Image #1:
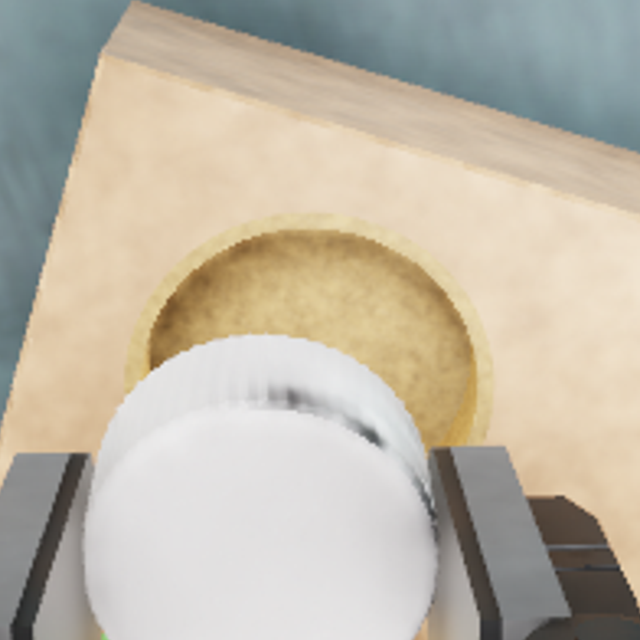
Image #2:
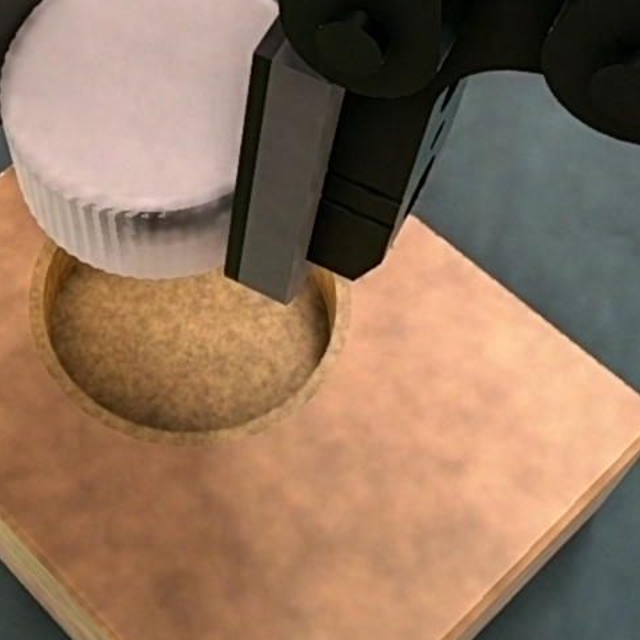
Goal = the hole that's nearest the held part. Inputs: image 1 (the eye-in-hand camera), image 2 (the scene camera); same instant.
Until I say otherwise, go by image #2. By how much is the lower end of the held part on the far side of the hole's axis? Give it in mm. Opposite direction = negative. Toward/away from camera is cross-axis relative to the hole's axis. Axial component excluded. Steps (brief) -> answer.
Image #2: leading end at (158,156), hole at (188,295)
Image #1: leading end at (262,480), hole at (309,390)
Let g be the gap along the axis, d the offset away from image #2's camera, and s the offset to the right in image #2
s ≈ -2.9 mm
In image #2 it looks 15.7 mm out along the axis: 0.47 g + 0.88 d + 0.02 s = 15.7
In image #1 it looks 8.6 mm out along the axis: 0.38 g - 0.79 d - 0.48 s = 8.6
Solving: g = 26.6 mm, d = 3.7 mm
Final answer: +3.7
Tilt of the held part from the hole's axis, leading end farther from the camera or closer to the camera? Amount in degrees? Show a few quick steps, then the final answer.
Leading end at (158,156)
10 mm back along its center line: (154,107)
If it were straight, that would be at (156,103)
The difference has a component of 4.7 px closer to the camera
At about 7.72 px/mm, that's 4.7 / 7.72 = 0.6 mm
Its back end leans asin(0.6 / 10) = 3° that way, so its leading end points farther from the camera
Final answer: Farther, 3°
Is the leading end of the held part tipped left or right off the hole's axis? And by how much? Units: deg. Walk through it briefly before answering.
Leading end at (158,156)
10 mm back along its center line: (154,107)
If it were straight, that would be at (156,103)
The difference has a component of 1.2 px left
At about 9.5 px/mm, that's 1.2 / 9.5 = 0.1 mm
Its back end leans asin(0.1 / 10) = 1° that way, so its leading end points right
Final answer: Right, 1°
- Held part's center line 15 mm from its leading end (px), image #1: (261,563)
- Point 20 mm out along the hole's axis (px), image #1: (308,467)
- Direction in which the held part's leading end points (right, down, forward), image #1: [-0.01, -0.39, 0.92]
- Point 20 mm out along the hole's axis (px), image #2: (186,214)
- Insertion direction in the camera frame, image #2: [0.08, 0.49, 0.87]
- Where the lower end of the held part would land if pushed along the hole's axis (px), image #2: (164,271)
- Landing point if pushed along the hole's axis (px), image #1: (269,376)
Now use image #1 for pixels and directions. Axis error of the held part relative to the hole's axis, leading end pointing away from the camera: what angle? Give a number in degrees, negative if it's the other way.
-3
